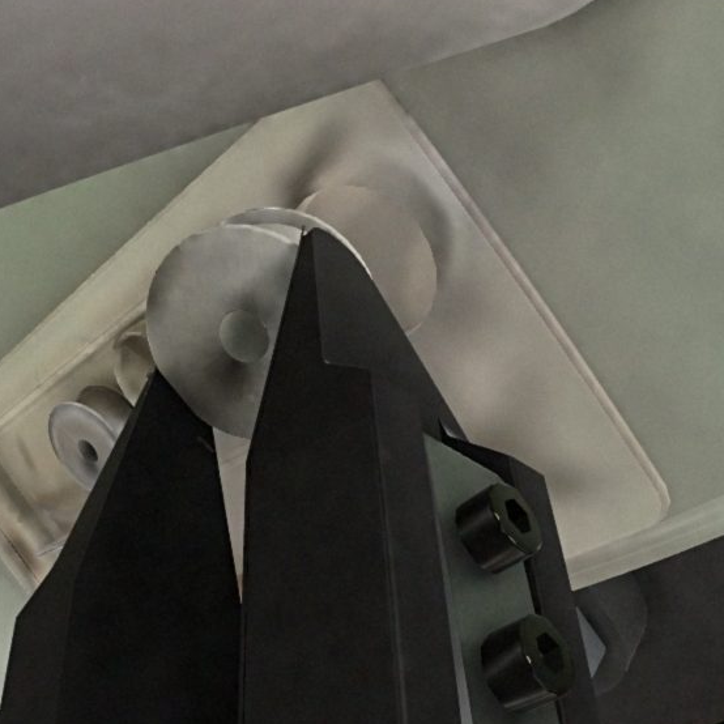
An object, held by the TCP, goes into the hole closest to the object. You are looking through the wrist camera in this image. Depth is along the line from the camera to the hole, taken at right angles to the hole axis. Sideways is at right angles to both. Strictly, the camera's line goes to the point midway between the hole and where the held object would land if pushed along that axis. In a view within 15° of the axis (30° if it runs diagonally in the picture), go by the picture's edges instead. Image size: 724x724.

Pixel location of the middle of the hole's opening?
(356, 268)
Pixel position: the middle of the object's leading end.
(280, 309)
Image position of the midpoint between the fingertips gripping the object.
(247, 310)
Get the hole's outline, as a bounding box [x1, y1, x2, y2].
[282, 185, 435, 345]
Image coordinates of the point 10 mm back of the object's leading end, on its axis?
(245, 335)
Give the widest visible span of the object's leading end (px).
207 px
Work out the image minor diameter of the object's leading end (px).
181 px
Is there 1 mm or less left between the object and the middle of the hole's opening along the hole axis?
No
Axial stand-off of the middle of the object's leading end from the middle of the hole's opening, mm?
33 mm
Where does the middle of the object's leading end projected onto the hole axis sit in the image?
(244, 357)
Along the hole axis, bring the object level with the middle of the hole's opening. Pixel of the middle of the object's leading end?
(389, 225)
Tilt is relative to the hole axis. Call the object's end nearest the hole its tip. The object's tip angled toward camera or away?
away
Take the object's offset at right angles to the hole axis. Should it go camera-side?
No.
